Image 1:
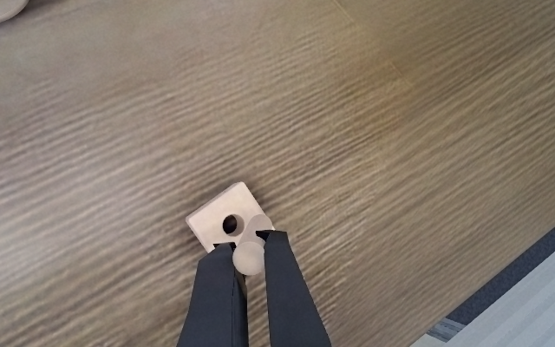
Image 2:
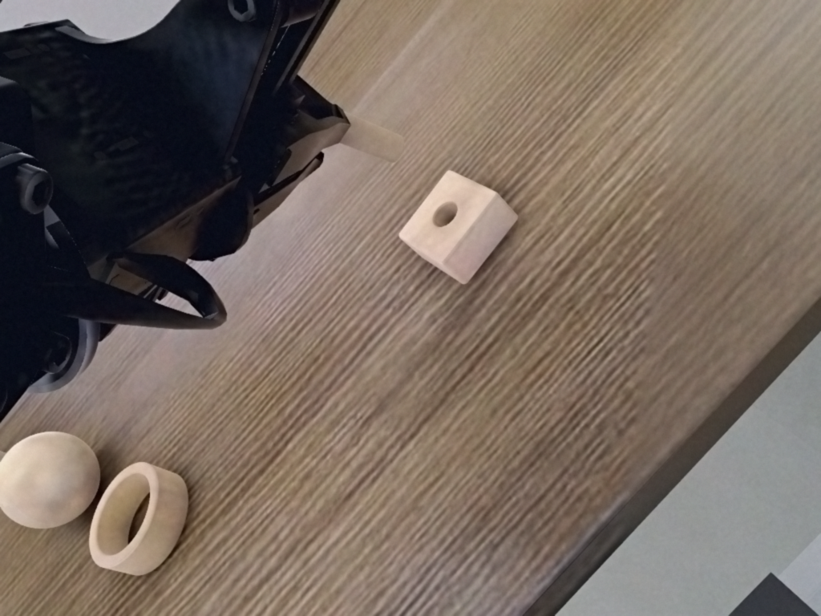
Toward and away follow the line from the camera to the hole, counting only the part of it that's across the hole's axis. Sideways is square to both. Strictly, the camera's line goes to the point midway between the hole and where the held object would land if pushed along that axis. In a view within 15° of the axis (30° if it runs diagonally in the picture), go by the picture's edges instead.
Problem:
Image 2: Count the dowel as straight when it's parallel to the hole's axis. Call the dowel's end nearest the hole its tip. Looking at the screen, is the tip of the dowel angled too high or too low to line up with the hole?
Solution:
Too high

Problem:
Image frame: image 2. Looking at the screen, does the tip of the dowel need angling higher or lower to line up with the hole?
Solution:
Lower

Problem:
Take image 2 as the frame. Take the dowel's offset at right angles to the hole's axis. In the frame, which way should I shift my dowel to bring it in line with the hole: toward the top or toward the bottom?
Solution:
bottom

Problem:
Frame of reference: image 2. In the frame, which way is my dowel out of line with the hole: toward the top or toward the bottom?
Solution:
top

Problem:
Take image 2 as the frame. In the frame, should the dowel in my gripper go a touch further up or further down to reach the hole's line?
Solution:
down
